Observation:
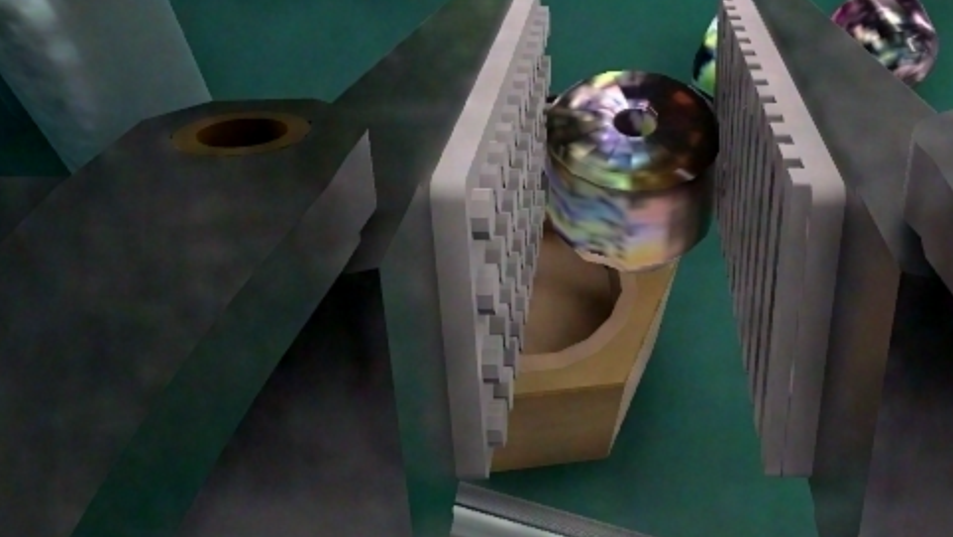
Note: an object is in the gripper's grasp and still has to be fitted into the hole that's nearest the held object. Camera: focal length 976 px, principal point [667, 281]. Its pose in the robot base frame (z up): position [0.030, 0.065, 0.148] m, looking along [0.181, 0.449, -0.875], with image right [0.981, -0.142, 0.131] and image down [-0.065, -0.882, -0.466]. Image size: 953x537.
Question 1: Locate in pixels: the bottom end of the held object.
[629, 232]
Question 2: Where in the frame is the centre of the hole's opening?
[530, 270]
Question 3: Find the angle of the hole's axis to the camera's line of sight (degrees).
28°
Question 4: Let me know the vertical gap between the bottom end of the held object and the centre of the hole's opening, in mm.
20.3 mm
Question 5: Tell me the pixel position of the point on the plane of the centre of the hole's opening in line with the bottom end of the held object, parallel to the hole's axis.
[614, 309]
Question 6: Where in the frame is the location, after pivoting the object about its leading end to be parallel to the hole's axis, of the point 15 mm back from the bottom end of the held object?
[643, 157]
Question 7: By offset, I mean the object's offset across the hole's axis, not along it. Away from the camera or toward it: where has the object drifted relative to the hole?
Toward it
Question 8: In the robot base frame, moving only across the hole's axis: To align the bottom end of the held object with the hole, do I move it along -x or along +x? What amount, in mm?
-x, 10.7 mm
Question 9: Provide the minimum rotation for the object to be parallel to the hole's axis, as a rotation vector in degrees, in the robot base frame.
[13, 2, 0]
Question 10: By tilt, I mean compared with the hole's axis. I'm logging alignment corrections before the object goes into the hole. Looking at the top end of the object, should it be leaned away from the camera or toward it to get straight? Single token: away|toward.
toward
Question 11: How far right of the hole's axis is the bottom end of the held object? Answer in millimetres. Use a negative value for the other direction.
11.8
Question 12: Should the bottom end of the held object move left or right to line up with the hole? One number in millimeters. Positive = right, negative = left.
-11.8
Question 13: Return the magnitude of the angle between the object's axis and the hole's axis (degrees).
13°
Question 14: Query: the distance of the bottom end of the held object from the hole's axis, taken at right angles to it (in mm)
12.6 mm
